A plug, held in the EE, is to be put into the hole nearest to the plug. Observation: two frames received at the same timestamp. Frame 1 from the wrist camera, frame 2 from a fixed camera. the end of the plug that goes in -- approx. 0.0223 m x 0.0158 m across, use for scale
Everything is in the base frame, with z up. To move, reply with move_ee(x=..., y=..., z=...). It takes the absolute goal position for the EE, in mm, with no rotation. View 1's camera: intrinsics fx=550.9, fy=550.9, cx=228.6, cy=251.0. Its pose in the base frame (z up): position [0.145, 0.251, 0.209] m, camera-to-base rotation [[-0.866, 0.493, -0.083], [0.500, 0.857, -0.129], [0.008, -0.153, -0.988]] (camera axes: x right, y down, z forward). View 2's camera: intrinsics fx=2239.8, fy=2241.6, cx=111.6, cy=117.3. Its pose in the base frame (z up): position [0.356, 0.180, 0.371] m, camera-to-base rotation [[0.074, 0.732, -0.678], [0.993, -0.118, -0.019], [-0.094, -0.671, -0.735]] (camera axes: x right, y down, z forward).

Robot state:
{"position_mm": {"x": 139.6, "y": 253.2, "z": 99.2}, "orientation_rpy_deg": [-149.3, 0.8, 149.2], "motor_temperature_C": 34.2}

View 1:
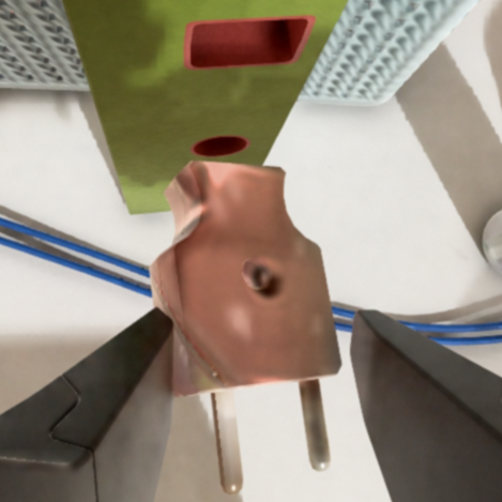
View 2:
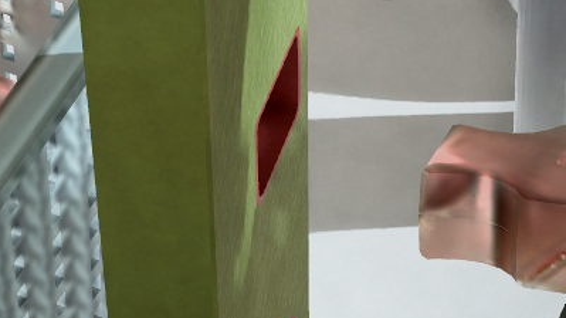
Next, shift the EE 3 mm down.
move_ee(x=139.6, y=253.2, z=96.2)
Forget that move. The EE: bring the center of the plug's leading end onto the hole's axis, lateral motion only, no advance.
move_ee(x=131.9, y=256.5, z=99.9)
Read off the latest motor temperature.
34.2 C
